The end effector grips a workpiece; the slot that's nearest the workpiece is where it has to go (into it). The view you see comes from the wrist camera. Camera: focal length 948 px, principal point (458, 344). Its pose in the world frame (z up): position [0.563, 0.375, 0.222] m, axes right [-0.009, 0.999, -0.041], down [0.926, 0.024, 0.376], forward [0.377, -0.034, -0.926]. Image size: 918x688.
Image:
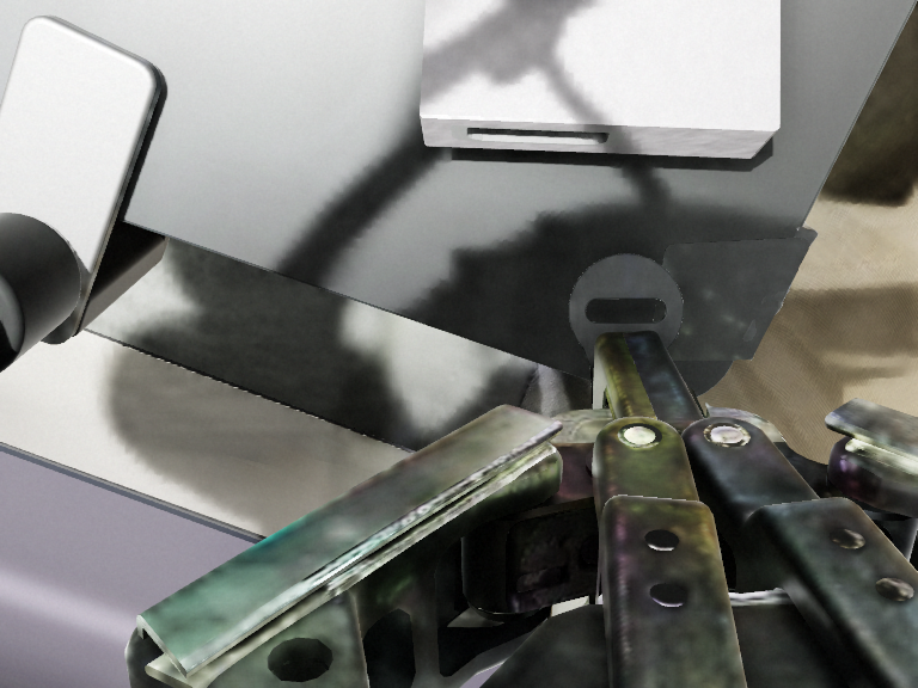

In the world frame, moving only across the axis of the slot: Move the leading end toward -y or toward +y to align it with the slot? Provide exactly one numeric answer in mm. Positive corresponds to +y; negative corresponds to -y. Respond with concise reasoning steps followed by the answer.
Move to the right ≈ -17.1 mm, along [-0.03, 1.00, 0.09]
Move further from the camera ≈ -4.8 mm, along [0.49, 0.09, -0.87]
y: -17.1 × 1.0 + -4.8 × 0.09 = -17.5 mm
Final answer: -17.5
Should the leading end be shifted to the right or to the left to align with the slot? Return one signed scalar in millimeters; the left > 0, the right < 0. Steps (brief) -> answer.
Leading end at (625, 253), slot at (537, 136)
Gap along the axis ≈ 20.8 mm
Pushed straight in, it lands at (628, 145)
Its miss has a component of 91.5 px to the right
Scale that way ≈ 5.37 px/mm
Offset = 91.5 / 5.37 = 17.0 mm
Final answer: 17.0
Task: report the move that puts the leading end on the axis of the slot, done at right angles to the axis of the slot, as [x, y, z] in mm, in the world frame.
[-1.9, -17.4, 2.7]
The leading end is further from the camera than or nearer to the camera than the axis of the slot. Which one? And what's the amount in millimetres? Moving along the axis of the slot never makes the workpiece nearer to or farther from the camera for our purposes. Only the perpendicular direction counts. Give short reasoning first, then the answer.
Leading end at (625, 253), slot at (537, 136)
Gap along the axis ≈ 20.8 mm
Pushed straight in, it lands at (628, 145)
Its miss has a component of 8.8 px further from the camera
Scale that way ≈ 1.82 px/mm
Offset = 8.8 / 1.82 = 4.8 mm
Final answer: Further, 4.8 mm
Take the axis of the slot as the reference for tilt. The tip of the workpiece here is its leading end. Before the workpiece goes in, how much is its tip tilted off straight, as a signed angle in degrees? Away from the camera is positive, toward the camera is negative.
-8°
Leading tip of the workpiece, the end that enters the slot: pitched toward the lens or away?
Toward the lens
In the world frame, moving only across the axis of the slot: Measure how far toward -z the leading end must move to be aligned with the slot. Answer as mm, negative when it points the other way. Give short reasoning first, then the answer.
Move to the right ≈ -17.1 mm, along [-0.03, 1.00, 0.09]
Move further from the camera ≈ -4.8 mm, along [0.49, 0.09, -0.87]
z: -17.1 × 0.09 + -4.8 × -0.87 = 2.6 mm
Final answer: -2.6
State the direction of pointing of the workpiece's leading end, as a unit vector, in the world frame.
[-0.93, -0.02, -0.37]
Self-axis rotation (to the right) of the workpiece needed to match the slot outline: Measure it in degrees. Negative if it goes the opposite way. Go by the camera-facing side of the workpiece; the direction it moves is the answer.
5
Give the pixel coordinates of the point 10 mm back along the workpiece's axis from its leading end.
(625, 306)
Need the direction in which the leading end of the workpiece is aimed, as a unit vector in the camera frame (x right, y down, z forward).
[0.00, -1.00, 0.00]
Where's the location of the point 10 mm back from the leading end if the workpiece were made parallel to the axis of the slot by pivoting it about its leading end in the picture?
(624, 306)
